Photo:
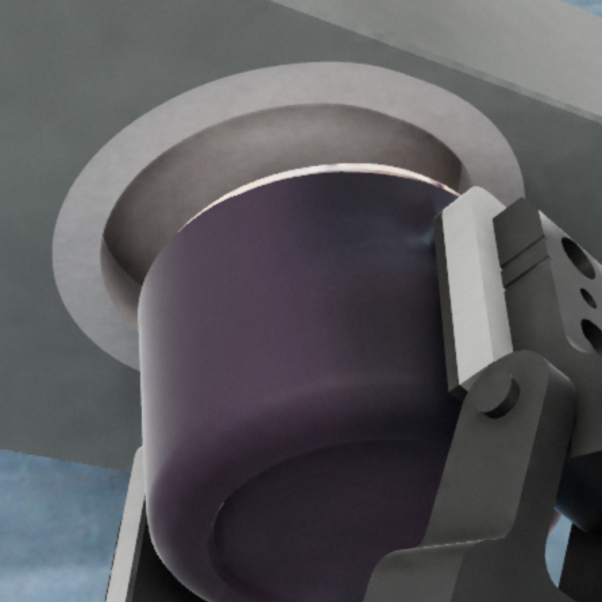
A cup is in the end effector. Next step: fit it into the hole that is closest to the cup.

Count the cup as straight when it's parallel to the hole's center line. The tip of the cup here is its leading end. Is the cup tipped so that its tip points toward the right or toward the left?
Its tip points toward the right.
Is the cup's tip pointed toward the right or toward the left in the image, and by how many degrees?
Toward the right, 3°
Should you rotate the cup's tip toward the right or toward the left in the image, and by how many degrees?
Toward the left, 3°
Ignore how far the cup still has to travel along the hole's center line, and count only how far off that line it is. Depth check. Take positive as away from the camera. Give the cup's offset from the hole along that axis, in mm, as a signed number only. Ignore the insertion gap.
+3.2
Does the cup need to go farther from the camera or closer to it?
Closer to the camera, by 3.2 mm.
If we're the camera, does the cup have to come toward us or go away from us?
toward us
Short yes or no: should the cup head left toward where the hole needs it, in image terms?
Yes
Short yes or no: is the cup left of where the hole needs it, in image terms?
No
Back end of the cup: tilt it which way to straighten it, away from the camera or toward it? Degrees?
Away from the camera, 3°
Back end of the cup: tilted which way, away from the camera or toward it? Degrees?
Toward the camera, 3°
